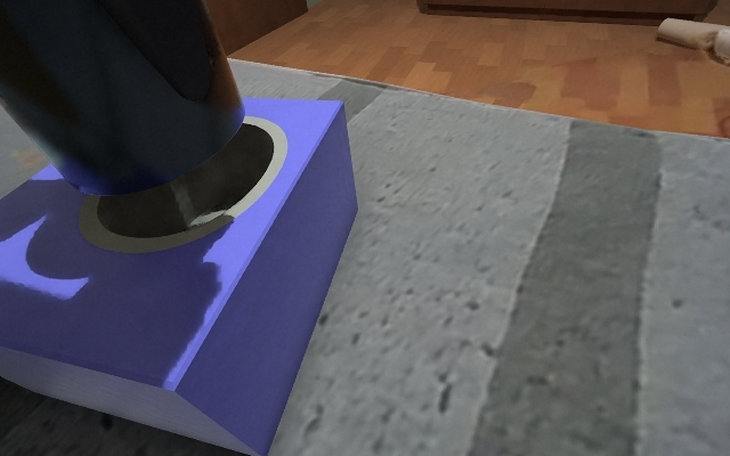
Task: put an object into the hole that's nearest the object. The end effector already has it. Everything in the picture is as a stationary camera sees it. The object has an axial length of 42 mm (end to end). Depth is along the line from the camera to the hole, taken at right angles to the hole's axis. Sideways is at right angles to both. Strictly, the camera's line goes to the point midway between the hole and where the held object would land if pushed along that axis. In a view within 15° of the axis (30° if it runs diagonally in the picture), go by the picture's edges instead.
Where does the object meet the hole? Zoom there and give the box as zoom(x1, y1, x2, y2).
zoom(0, 0, 400, 400)
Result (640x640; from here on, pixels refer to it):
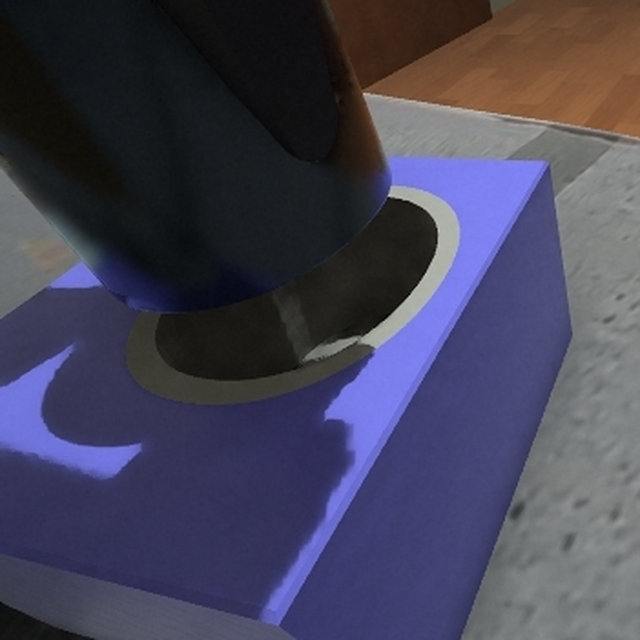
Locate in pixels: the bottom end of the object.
[262, 217]
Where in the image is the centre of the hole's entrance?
[306, 271]
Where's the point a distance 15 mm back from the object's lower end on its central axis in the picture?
[191, 94]
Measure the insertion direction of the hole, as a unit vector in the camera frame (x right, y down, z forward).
[0.08, 0.69, 0.72]
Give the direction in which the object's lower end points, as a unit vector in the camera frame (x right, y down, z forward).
[0.10, 0.69, 0.72]
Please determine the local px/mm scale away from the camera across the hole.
3.8
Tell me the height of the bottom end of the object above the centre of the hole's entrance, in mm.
9 mm
